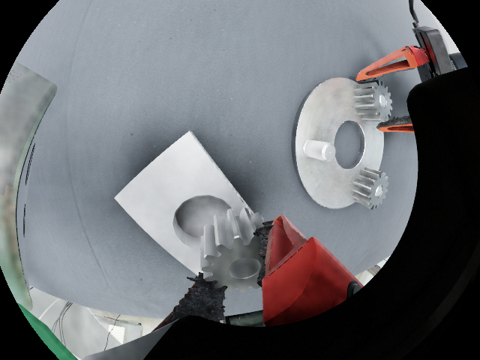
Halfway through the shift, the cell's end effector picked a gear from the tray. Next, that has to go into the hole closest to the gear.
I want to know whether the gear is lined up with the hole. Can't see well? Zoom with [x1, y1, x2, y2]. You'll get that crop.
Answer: [140, 140, 340, 340]
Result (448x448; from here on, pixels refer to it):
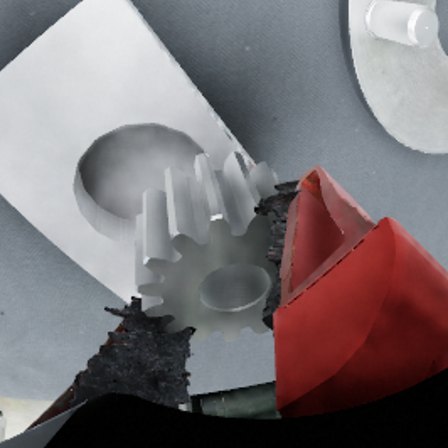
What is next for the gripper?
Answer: Swing the gear's back end 4° to the right and 3° toward the viewer, pivoting on its leading end. Shift the gear 1.77 cm to the left and 0.30 cm toward the viewer. Then slide it straight in.
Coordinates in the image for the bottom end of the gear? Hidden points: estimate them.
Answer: (216, 220)
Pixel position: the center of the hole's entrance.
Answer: (145, 190)
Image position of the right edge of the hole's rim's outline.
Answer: (215, 174)
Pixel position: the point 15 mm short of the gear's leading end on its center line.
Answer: (226, 258)
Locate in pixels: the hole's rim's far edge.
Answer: (160, 245)
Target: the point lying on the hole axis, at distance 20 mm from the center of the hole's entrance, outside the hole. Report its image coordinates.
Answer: (149, 228)
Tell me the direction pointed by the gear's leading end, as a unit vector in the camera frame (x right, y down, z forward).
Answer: [-0.17, -0.33, 0.93]
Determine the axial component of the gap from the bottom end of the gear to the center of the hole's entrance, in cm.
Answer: 1.91
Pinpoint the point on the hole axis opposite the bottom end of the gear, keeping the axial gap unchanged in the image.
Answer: (149, 226)
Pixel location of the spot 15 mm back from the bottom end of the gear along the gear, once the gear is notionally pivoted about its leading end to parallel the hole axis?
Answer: (230, 255)
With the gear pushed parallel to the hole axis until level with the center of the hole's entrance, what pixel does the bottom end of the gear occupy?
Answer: (203, 185)
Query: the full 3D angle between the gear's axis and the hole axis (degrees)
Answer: 5
